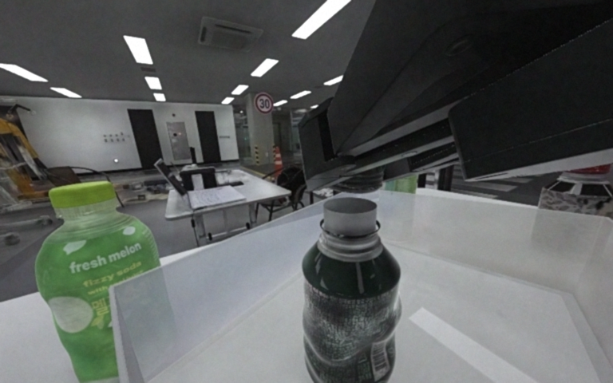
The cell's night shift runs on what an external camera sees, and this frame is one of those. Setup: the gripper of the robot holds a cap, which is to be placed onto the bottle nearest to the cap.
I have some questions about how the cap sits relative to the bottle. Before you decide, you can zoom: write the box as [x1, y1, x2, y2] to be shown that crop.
[310, 150, 410, 250]
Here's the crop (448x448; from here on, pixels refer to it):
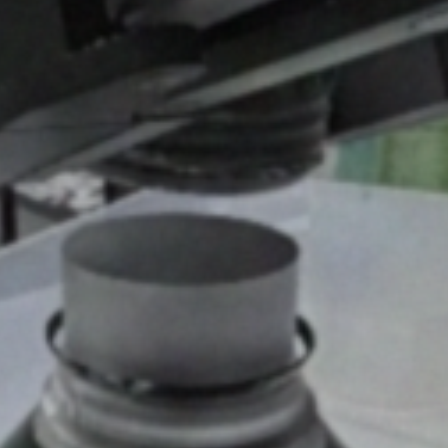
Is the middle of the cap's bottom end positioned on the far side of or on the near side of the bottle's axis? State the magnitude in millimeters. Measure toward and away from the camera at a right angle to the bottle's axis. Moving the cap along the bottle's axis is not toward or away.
0 mm
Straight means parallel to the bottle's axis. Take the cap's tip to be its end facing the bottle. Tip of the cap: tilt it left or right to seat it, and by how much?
Right by 7°
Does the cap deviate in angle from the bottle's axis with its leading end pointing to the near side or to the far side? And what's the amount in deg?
far side, 4°
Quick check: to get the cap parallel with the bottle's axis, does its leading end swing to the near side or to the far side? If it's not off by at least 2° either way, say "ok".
near side
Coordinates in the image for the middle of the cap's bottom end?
(176, 153)
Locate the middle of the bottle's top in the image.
(177, 244)
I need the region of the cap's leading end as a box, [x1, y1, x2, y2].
[42, 118, 318, 201]
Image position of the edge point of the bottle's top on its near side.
(177, 286)
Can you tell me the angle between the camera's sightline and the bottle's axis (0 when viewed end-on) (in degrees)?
72°
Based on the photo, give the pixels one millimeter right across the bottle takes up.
7.1
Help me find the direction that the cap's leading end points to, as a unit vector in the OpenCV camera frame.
[-0.05, 0.94, 0.33]
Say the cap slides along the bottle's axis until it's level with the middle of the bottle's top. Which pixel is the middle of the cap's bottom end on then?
(176, 244)
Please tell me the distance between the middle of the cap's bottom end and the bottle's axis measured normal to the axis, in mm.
0 mm
